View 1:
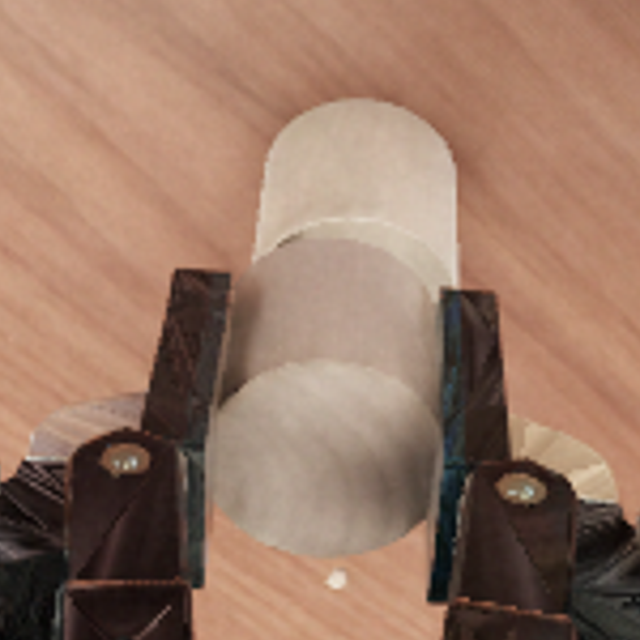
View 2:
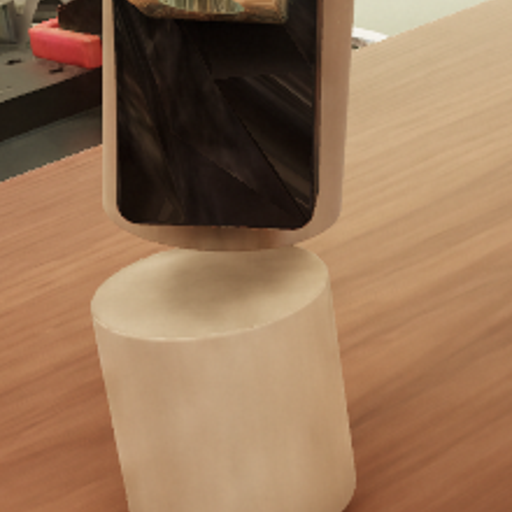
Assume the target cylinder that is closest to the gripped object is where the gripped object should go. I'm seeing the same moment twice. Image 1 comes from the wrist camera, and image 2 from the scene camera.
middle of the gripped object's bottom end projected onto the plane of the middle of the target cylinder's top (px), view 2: [232, 273]
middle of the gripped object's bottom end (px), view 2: [222, 204]
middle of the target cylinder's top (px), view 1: [353, 303]
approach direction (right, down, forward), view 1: [0.03, -0.67, 0.75]
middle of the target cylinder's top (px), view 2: [208, 284]
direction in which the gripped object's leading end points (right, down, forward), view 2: [-0.03, 0.92, 0.39]
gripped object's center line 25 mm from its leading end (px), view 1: [324, 441]
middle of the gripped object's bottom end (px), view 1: [330, 331]
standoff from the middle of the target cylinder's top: 9.0 mm
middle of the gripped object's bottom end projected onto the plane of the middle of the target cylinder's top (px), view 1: [333, 287]
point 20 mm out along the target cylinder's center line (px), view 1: [347, 404]
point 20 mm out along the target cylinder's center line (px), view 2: [183, 126]

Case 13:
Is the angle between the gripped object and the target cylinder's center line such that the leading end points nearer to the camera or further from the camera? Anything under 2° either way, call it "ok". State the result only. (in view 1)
further

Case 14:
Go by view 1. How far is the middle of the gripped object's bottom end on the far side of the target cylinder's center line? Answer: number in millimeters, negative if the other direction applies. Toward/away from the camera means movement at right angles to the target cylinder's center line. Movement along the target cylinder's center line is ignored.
-2.6

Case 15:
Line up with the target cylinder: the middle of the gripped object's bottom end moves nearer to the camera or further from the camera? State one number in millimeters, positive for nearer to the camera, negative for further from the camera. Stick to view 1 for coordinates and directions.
-2.6

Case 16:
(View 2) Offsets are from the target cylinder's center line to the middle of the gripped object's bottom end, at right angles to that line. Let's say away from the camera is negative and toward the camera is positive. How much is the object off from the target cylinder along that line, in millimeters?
-2.4 mm

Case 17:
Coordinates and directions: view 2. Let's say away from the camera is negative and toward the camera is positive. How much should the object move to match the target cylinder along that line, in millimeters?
+2.4 mm

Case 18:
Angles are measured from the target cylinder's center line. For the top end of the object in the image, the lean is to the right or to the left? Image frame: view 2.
right

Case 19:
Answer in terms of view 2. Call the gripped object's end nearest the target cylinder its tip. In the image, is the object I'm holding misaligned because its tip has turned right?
No
